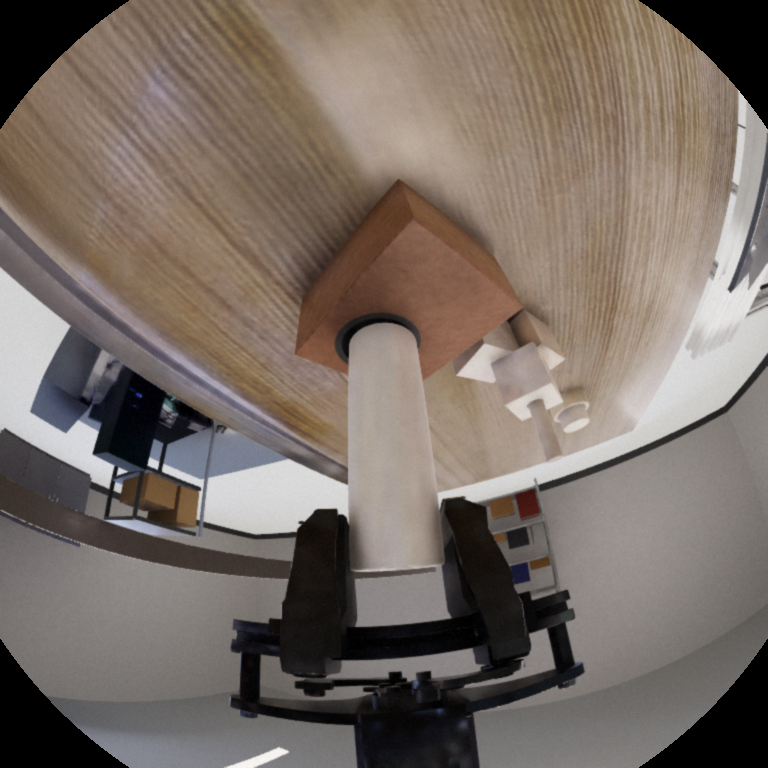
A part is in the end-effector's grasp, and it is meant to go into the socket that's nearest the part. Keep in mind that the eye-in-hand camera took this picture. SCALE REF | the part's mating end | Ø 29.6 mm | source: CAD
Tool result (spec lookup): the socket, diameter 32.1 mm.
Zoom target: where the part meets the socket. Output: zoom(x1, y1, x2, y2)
zoom(190, 320, 550, 680)
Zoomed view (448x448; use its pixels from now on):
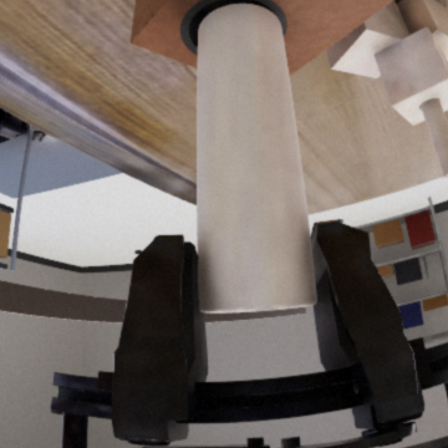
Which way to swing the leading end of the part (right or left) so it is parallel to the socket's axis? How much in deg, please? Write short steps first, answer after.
Leading end at (240, 33)
50 mm back along its center line: (249, 166)
If it were straight, that would be at (254, 166)
The difference has a component of 5.1 px left
At about 3.54 px/mm, that's 5.1 / 3.54 = 1.4 mm
Its rear end leans asin(1.4 / 50) = 2° that way, so its leading end points right
=> Left, 2°
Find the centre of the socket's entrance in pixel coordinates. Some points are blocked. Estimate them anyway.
(233, 30)
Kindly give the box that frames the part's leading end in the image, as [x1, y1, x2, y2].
[198, 3, 281, 58]
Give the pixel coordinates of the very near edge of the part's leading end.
(237, 3)
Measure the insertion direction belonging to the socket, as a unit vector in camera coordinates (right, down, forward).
[-0.08, -0.82, 0.57]
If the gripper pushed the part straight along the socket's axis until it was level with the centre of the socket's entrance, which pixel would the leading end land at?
(239, 29)
